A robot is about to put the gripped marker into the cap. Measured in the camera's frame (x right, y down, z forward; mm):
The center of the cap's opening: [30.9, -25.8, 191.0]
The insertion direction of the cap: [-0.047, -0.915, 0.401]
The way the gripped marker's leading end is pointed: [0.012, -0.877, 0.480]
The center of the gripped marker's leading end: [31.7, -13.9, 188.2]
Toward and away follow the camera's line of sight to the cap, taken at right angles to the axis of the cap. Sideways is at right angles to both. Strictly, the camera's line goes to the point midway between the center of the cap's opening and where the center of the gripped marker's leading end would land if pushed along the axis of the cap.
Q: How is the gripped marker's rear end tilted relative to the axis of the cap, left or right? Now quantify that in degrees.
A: left, 2 degrees
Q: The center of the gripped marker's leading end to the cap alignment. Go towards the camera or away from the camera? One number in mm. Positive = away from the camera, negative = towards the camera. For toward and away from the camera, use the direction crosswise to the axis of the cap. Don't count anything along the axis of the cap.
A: -2.2
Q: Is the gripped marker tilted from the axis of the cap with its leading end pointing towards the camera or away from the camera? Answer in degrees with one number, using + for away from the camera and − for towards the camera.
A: 6
